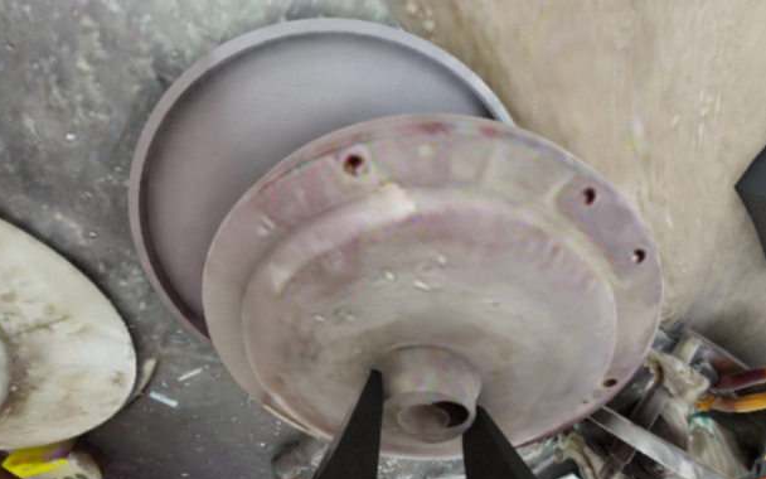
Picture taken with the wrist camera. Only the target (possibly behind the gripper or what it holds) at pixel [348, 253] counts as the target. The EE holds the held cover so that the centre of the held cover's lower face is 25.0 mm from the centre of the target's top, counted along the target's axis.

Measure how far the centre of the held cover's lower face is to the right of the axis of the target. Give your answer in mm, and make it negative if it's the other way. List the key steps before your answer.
Leading end at (420, 324), target at (348, 253)
Gap along the axis ≈ 25.0 mm
Pushed straight on, it lands at (412, 295)
Its miss has a component of 55.1 px to the right
Scale that way ≈ 1.81 px/mm
Offset = 55.1 / 1.81 = 30.4 mm
So: 30.4

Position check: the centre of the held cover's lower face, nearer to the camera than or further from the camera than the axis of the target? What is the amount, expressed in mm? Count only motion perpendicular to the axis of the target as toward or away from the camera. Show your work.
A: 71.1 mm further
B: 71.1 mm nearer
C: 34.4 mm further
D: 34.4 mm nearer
Leading end at (420, 324), target at (348, 253)
Gap along the axis ≈ 25.0 mm
Pushed straight on, it lands at (412, 295)
Its miss has a component of 52.3 px further from the camera
Scale that way ≈ 1.52 px/mm
Offset = 52.3 / 1.52 = 34.4 mm
So: C

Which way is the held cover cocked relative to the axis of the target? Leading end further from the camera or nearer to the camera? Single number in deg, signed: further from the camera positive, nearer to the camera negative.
-3

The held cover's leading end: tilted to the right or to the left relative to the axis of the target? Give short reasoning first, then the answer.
Leading end at (420, 324)
50 mm back along its center line: (423, 419)
If it were straight, that would be at (446, 412)
The difference has a component of 23.7 px to the left
At about 2.62 px/mm, that's 23.7 / 2.62 = 9.0 mm
Its rear end leans asin(9.0 / 50) = 10° that way, so its leading end points to the right
So: right

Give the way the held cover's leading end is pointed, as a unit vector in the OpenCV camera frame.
[0.05, -0.54, 0.84]

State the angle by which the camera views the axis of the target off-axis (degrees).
29 degrees
